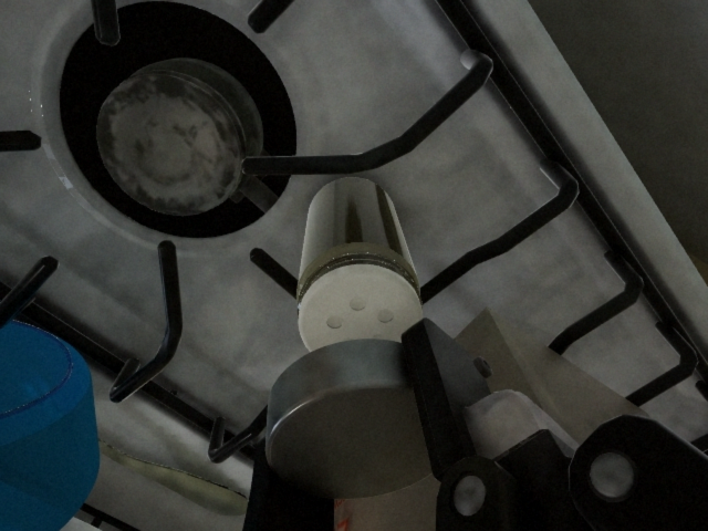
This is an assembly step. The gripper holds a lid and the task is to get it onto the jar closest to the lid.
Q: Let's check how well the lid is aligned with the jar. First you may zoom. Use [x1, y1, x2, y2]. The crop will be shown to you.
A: [130, 171, 490, 531]
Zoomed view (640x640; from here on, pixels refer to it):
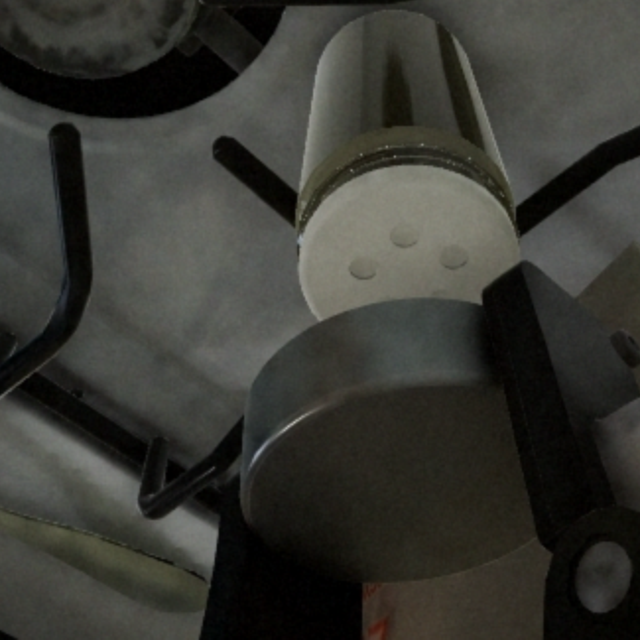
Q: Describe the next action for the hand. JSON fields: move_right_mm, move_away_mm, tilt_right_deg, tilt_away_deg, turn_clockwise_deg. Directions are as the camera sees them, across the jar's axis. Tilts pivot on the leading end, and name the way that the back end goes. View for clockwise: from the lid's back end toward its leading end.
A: {"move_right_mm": 2.4, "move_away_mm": -0.4, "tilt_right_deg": -4, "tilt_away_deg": -8, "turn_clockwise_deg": 0}
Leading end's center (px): (405, 410)
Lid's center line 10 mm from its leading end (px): (414, 473)
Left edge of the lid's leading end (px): (246, 431)
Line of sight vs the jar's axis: 36 degrees
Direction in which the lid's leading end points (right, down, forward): [-0.11, -0.57, 0.81]
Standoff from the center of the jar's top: 31.8 mm
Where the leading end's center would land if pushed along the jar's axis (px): (397, 277)
